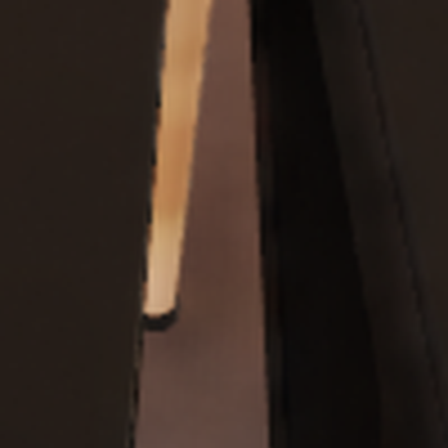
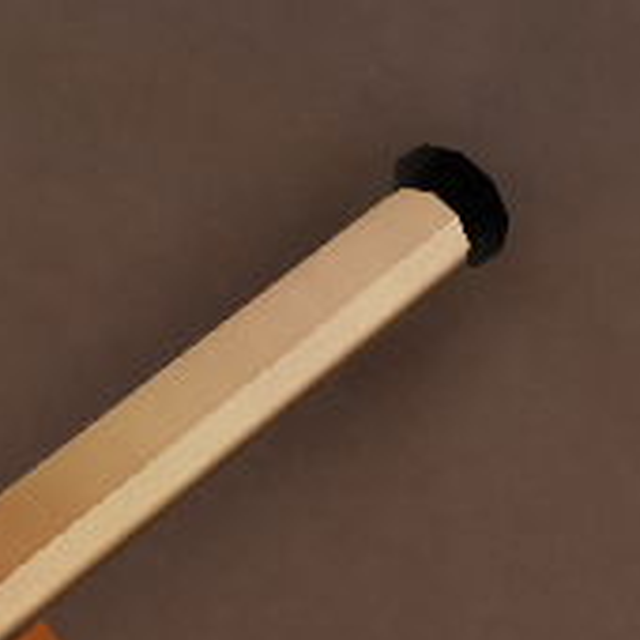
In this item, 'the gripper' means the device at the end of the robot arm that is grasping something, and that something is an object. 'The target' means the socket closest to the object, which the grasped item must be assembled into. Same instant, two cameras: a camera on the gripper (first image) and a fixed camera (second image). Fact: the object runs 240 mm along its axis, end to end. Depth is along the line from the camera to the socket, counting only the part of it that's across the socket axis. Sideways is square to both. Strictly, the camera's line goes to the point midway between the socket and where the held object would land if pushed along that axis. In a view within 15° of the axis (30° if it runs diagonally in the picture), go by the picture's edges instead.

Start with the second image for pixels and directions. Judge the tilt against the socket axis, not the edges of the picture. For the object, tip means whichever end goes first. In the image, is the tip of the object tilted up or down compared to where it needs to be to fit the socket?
down

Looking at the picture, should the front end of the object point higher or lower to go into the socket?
higher

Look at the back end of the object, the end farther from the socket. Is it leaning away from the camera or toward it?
Toward it

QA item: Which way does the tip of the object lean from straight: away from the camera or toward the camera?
The tip leans 3° away from the camera.
